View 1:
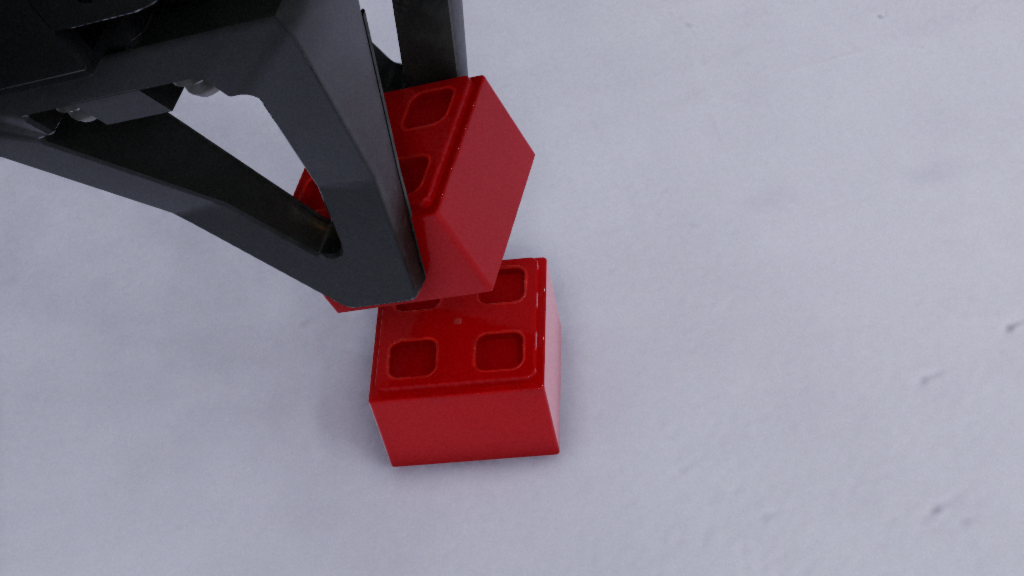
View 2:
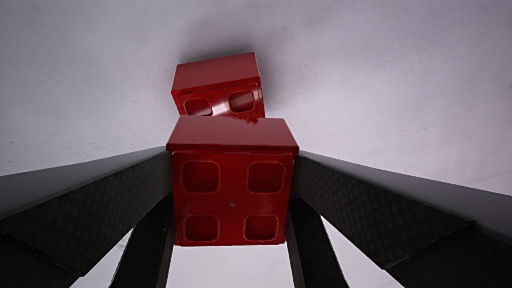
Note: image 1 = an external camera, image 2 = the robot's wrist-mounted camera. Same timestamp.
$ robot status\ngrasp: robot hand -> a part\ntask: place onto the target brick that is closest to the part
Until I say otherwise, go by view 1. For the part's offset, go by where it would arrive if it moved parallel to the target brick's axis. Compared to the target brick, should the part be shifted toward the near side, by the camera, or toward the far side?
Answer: Toward the near side, 2 mm.
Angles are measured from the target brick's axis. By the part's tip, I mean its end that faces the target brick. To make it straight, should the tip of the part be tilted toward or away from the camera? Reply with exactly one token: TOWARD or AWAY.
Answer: AWAY
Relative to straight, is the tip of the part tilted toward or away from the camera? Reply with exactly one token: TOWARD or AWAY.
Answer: TOWARD
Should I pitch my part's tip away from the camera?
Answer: Yes.
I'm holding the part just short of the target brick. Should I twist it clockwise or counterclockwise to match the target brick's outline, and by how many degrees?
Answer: Counterclockwise, 13 degrees.
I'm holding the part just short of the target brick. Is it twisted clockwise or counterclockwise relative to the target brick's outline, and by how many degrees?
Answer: Clockwise, 13 degrees.
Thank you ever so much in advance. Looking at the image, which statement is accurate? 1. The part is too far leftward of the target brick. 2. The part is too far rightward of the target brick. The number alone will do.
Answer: 2
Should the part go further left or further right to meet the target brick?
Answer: left
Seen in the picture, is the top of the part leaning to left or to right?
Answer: left
